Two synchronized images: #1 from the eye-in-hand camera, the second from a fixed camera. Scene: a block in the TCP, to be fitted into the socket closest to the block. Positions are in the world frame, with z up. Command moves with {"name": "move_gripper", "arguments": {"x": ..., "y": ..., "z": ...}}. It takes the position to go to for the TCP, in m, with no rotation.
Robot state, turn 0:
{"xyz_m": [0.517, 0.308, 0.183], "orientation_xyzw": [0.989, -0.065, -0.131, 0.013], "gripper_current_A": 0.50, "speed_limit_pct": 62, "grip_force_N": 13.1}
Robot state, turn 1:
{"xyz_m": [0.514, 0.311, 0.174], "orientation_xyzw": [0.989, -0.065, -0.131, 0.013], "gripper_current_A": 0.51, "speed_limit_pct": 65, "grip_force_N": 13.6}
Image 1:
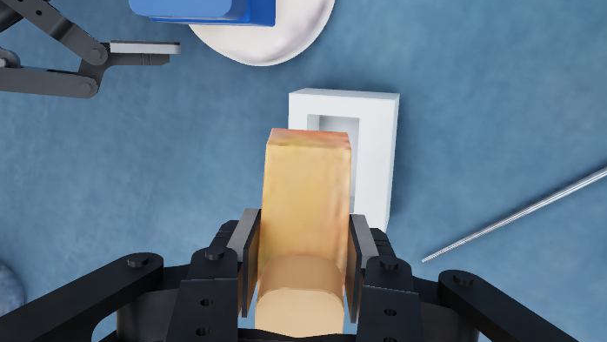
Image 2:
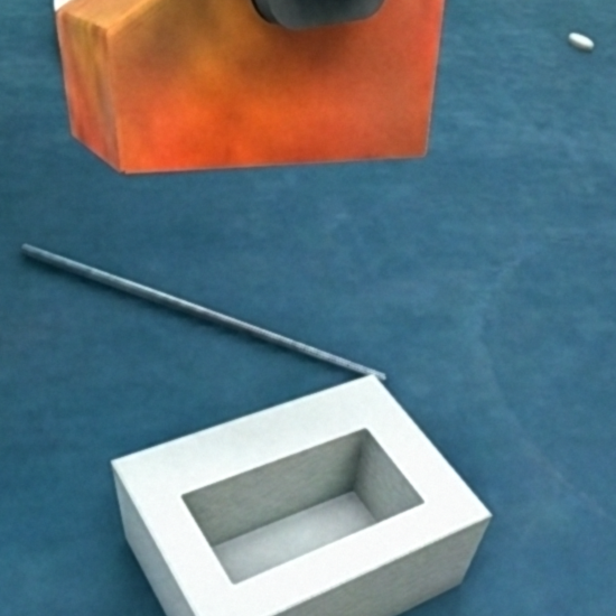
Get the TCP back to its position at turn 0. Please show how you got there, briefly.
Now at [0.514, 0.311, 0.174]
Move by [0.003, -0.003, 0.009]
x: 0.514 + 0.003 = 0.517
y: 0.311 - 0.003 = 0.308
z: 0.174 + 0.009 = 0.183
=> {"name": "move_gripper", "arguments": {"x": 0.517, "y": 0.308, "z": 0.183}}

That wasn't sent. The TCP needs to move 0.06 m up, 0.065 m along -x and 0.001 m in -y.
{"name": "move_gripper", "arguments": {"x": 0.449, "y": 0.310, "z": 0.234}}
